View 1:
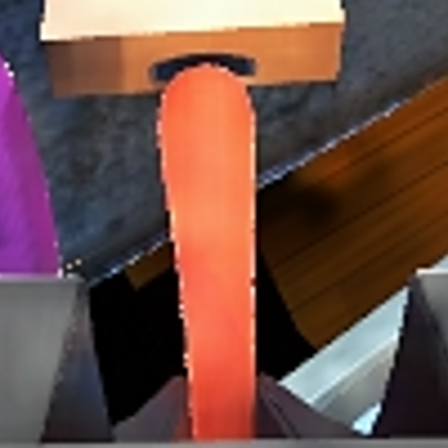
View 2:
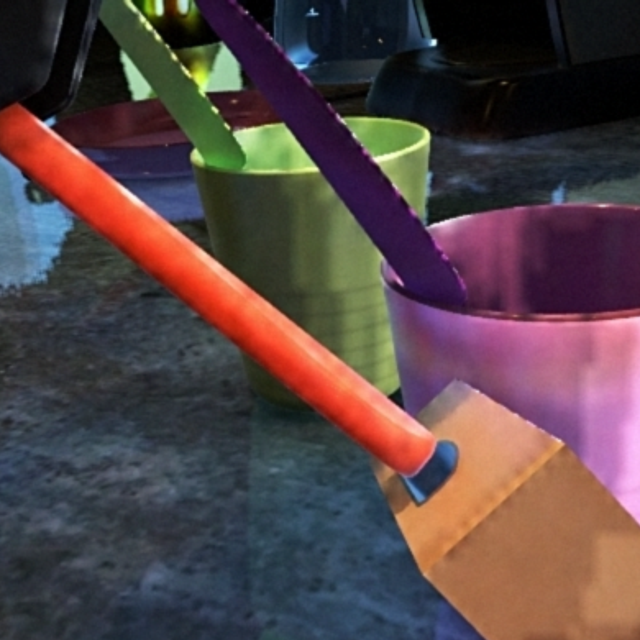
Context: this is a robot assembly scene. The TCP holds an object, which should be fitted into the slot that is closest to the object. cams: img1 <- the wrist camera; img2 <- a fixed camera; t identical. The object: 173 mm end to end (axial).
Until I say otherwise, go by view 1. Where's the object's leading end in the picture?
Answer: (204, 70)
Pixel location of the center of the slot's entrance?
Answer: (203, 66)
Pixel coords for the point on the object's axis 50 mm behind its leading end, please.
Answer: (219, 275)
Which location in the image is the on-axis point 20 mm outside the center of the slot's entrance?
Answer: (208, 131)
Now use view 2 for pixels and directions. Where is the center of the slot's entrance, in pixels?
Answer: (430, 466)
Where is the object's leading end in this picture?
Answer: (425, 460)
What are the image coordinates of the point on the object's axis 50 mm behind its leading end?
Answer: (144, 236)
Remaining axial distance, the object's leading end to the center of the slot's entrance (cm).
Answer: 0.13 cm
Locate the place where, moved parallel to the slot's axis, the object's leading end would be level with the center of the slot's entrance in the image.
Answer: (431, 466)
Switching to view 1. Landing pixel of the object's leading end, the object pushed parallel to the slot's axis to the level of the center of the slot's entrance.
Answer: (204, 66)
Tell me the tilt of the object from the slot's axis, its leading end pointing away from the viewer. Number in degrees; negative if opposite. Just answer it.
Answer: -8
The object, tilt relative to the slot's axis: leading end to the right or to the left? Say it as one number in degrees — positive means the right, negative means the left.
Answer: 0
